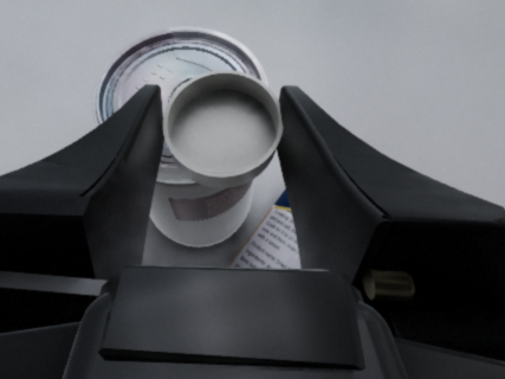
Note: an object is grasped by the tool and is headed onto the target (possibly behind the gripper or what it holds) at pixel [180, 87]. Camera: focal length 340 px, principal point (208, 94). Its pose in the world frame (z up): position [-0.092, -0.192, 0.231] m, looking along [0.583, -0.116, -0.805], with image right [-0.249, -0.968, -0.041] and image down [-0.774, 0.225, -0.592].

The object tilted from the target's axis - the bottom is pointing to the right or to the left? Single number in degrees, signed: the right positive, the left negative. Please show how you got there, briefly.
Bottom at (222, 135)
10 mm back along its center line: (223, 120)
If it were straight, that would be at (222, 119)
The difference has a component of 0.3 px to the right
At about 3.09 px/mm, that's 0.3 / 3.09 = 0.1 mm
Its back end leans asin(0.1 / 10) = 1° that way, so its bottom points to the left
Final answer: -1
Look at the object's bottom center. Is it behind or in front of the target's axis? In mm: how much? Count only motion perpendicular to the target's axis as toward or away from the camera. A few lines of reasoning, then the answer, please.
Bottom at (222, 135), target at (180, 87)
Gap along the axis ≈ 8.3 mm
Pushed straight on, it lands at (223, 146)
Its miss has a component of 63.3 px toward the viewer
Scale that way ≈ 2.14 px/mm
Offset = 63.3 / 2.14 = 29.6 mm
Final answer: in front, 29.6 mm
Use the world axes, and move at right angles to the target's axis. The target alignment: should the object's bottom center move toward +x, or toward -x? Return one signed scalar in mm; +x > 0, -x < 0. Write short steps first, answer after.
Move to the right ≈ -14.0 mm, along [-0.15, -0.99, 0.00]
Move away from the viewer ≈ 29.5 mm, along [0.99, -0.15, 0.00]
x: -14.0 × -0.15 + 29.5 × 0.99 = 31.3 mm
Final answer: 31.3
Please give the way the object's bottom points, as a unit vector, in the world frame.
[0.01, 0.01, -1.00]
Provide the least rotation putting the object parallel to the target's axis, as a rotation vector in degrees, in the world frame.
[0, 1, 0]
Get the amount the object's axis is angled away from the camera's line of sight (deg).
29°
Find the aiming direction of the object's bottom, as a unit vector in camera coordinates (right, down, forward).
[0.03, 0.59, 0.81]
